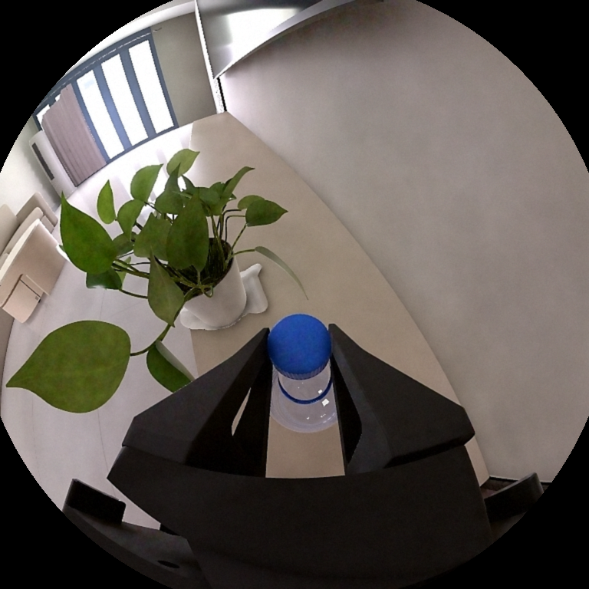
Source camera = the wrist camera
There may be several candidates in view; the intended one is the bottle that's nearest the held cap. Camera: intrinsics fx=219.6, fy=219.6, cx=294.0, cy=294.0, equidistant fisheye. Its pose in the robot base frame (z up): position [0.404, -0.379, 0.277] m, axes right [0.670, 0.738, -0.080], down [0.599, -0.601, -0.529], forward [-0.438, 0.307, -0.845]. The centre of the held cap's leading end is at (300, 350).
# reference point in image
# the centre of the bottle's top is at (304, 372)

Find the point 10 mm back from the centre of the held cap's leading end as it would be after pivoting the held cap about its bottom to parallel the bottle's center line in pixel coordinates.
(299, 343)
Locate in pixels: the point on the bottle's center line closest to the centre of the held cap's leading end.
(304, 371)
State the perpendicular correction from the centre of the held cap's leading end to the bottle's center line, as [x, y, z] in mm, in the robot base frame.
[8.8, -5.8, 0.0]
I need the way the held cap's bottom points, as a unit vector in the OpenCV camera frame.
[0.07, 0.52, 0.85]
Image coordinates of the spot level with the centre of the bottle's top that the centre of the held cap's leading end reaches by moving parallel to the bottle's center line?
(300, 353)
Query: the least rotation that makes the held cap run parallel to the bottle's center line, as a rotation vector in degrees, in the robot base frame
[0, -1, 0]
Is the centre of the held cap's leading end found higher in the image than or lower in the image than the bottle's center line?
higher
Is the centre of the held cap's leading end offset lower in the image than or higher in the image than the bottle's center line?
higher
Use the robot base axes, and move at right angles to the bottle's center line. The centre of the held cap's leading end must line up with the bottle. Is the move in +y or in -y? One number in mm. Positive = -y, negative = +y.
5.8
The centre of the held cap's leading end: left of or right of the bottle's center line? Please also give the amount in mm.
1.7 mm left
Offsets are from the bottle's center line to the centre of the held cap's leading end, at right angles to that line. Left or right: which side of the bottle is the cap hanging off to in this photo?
left
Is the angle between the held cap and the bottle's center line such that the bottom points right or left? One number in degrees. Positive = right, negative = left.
0
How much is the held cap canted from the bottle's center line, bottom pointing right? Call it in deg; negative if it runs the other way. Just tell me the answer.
0
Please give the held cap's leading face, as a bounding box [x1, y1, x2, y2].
[270, 322, 330, 380]
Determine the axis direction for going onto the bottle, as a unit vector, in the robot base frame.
[0.00, 0.00, -1.00]
